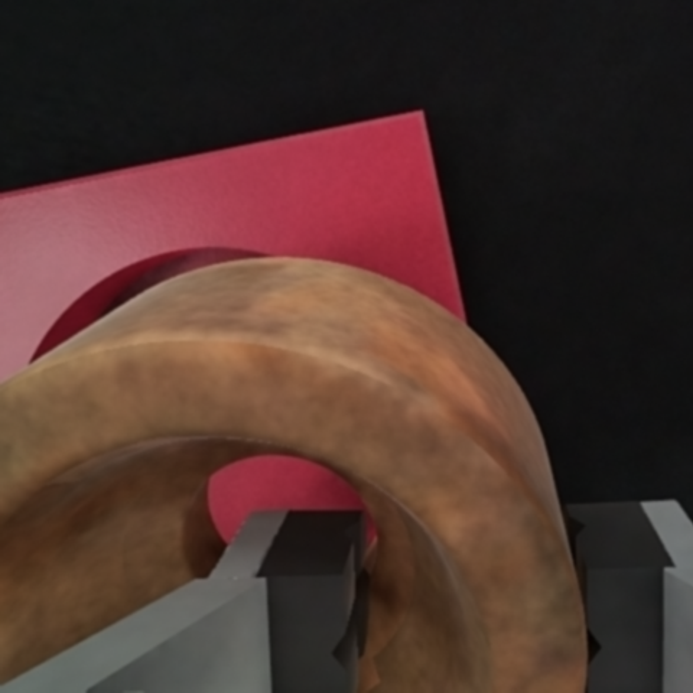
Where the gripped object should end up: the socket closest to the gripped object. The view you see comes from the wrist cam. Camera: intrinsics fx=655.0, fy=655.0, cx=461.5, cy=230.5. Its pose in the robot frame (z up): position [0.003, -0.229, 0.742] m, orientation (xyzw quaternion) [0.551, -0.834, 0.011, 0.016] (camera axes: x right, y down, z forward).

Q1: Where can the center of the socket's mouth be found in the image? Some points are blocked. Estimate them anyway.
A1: (212, 445)

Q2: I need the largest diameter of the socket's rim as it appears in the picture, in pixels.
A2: 403

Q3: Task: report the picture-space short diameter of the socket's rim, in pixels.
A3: 393

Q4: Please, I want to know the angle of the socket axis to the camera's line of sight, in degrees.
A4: 25

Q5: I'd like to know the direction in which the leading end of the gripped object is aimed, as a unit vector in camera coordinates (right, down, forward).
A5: [0.00, -0.21, 0.98]

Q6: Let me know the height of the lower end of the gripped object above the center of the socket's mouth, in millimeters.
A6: 30.9

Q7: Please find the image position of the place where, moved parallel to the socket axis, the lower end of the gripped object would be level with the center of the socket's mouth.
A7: (329, 437)

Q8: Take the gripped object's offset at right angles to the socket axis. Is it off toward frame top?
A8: Yes

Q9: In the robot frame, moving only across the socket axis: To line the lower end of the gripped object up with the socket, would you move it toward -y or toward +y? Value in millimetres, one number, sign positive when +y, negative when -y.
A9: 21.7

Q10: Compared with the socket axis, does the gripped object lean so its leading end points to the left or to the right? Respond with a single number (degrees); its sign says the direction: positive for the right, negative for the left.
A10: 2

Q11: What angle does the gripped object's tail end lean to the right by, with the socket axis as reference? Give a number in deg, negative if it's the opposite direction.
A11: -2

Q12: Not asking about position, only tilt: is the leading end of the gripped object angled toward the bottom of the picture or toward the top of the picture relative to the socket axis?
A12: up

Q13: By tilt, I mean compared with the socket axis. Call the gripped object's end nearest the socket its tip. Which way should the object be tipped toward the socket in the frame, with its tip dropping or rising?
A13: dropping

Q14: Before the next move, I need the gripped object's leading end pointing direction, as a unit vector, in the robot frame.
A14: [0.18, -0.12, -0.98]

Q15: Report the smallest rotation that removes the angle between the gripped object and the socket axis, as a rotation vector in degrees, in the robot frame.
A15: [7, 11, 0]

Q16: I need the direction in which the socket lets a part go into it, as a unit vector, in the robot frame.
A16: [0.00, 0.00, -1.00]
